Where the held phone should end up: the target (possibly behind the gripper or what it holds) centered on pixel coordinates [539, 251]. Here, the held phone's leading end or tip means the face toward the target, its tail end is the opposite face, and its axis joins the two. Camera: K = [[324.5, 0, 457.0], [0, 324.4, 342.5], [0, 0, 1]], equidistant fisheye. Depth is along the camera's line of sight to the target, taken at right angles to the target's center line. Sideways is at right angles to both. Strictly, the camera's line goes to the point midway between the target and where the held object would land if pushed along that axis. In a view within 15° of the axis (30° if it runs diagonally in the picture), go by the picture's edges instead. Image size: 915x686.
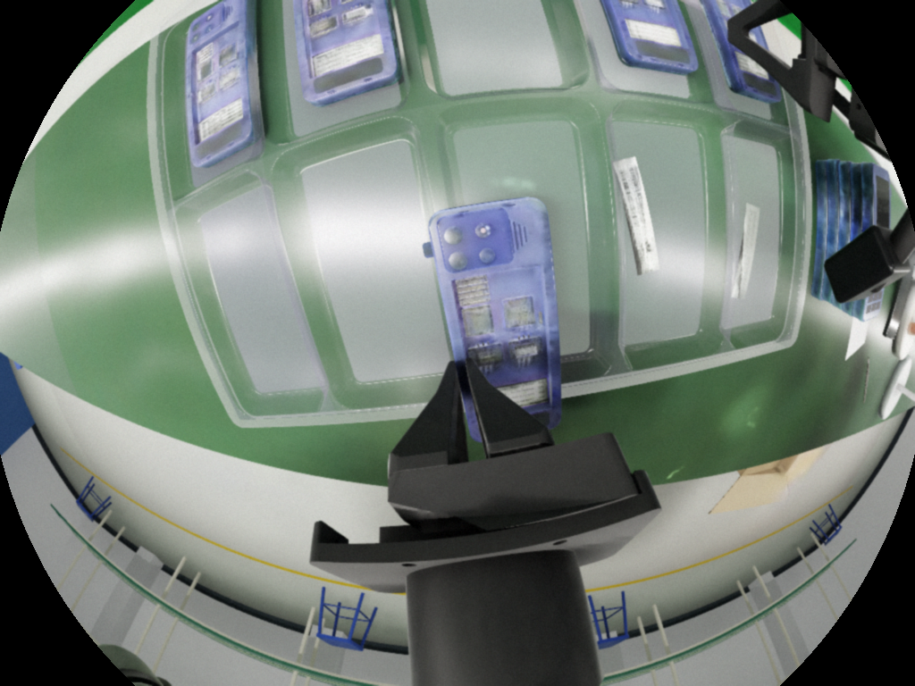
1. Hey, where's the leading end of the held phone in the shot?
x=497, y=328
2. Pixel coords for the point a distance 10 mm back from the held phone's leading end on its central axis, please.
x=500, y=335
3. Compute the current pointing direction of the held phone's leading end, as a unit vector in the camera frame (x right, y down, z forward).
[-0.03, -0.40, 0.92]
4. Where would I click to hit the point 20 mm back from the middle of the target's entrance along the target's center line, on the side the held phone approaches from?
x=549, y=258
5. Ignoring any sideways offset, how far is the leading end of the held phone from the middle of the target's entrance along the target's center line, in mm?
Can't tell exactly when looking along the axis: about 0 to 8 mm. A side view would help.
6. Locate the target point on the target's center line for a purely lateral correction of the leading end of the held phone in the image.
x=540, y=252
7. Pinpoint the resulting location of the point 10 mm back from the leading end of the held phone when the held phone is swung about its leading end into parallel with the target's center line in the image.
x=499, y=335
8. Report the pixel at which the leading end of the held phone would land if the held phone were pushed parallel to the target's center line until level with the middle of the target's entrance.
x=497, y=326
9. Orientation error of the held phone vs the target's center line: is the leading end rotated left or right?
left
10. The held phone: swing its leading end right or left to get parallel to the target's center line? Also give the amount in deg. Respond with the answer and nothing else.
right, 3°
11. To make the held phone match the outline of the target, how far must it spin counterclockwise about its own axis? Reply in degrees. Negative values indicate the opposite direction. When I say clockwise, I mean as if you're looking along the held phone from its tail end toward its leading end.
-1
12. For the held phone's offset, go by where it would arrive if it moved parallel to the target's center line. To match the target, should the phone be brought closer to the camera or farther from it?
Closer
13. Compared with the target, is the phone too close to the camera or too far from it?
Too far
